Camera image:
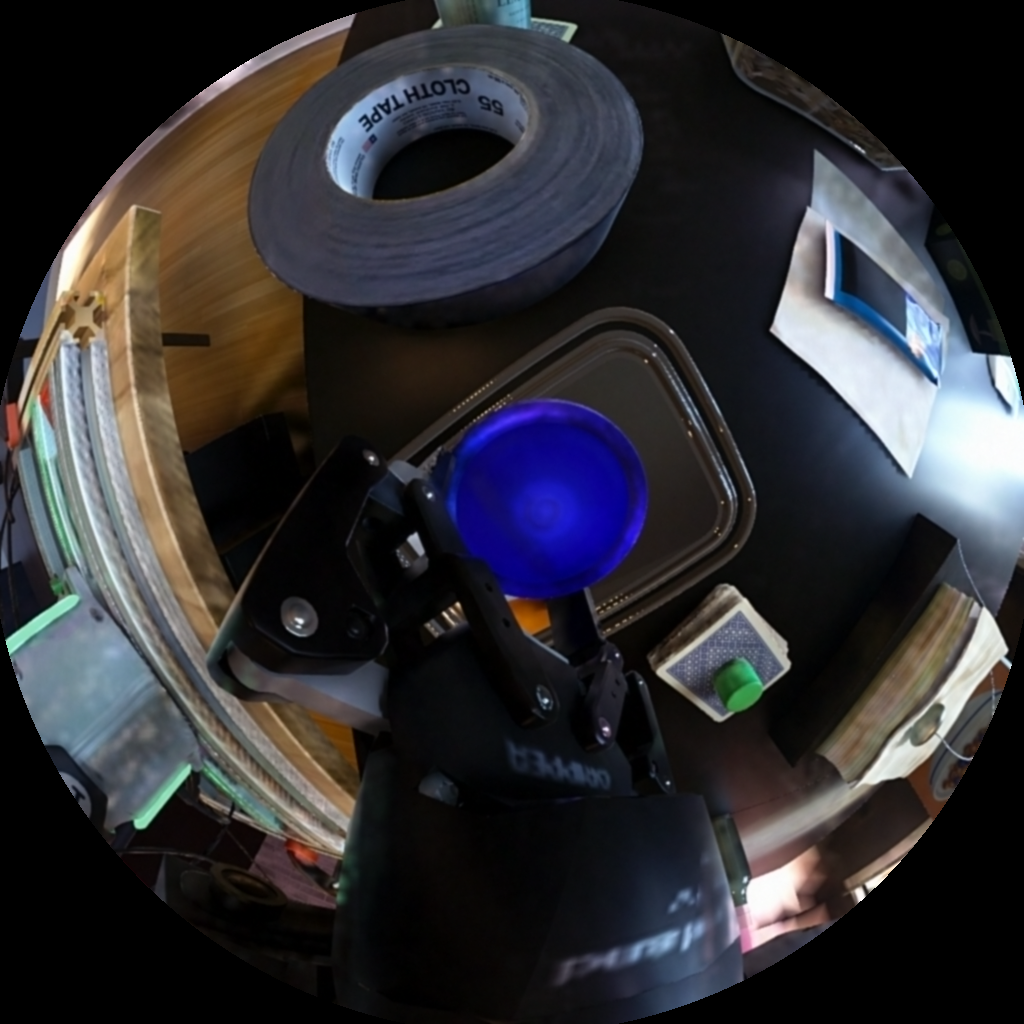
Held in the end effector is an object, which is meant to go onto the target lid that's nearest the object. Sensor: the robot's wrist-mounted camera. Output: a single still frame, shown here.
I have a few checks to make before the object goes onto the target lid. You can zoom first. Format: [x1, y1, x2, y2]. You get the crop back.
[200, 100, 820, 720]
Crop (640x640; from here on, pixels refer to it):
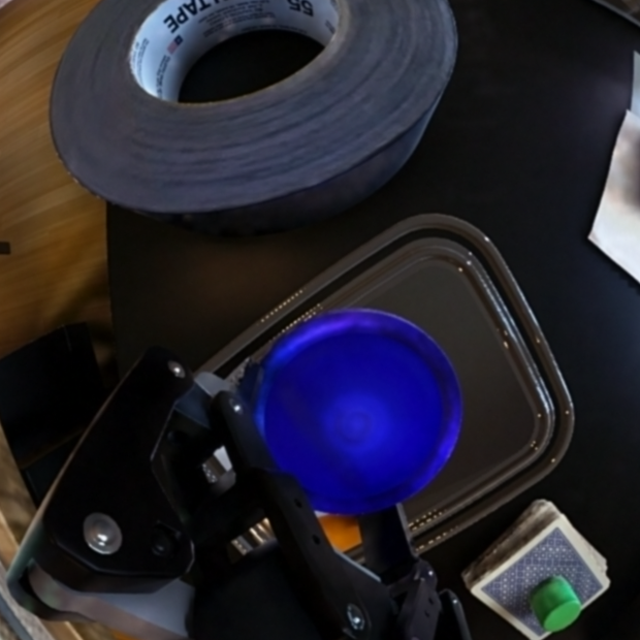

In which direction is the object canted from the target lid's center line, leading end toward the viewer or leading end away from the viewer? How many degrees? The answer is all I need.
7° toward

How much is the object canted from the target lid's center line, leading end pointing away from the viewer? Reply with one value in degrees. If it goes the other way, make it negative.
-7

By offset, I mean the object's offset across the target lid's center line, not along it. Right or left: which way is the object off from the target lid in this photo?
It's off to the left.

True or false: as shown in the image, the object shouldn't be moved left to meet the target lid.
True

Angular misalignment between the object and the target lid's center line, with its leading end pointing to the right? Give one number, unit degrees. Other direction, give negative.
-6

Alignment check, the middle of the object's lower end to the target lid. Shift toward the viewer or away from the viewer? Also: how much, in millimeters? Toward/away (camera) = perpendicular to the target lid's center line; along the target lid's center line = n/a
13 mm away

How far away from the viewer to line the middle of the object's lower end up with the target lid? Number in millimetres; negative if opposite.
+13
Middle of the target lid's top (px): (369, 436)
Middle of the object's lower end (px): (354, 419)
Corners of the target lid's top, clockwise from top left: (175, 434), (446, 239), (551, 436), (304, 581)
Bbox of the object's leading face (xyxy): [243, 308, 457, 507]
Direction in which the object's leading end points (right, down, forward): [-0.06, -0.42, 0.91]
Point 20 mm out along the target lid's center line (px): (372, 454)
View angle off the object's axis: 25°
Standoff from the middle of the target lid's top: 12 mm
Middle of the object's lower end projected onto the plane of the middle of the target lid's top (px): (353, 410)
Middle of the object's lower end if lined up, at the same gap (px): (370, 446)
